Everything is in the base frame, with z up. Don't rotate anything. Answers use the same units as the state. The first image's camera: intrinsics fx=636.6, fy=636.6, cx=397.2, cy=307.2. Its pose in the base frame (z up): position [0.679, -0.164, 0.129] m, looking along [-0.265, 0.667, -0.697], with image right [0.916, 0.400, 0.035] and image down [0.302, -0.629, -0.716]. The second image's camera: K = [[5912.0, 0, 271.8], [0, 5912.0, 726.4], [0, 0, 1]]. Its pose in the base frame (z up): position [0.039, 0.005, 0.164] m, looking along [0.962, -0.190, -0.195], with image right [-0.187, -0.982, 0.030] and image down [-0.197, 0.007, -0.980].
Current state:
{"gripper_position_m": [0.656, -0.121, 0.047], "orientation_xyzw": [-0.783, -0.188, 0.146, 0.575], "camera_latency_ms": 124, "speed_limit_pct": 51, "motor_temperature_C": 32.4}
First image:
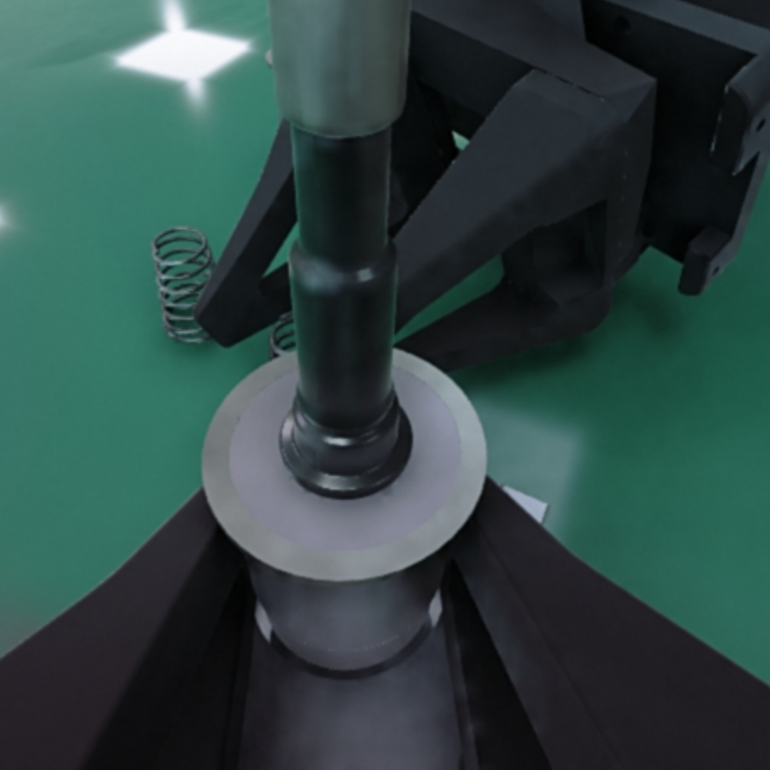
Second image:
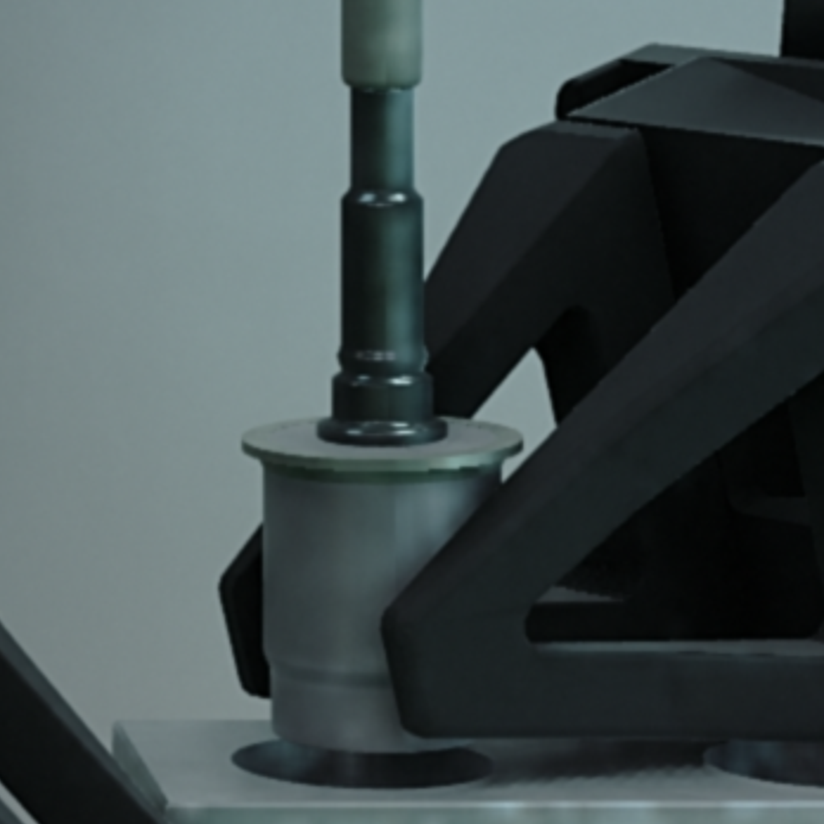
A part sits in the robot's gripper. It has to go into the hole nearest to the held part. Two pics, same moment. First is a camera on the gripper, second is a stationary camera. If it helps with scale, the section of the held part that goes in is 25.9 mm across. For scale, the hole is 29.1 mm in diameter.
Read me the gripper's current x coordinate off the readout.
0.656 m
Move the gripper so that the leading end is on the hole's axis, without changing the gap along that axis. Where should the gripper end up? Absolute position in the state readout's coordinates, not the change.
[0.655, -0.119, 0.047]
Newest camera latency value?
124 ms
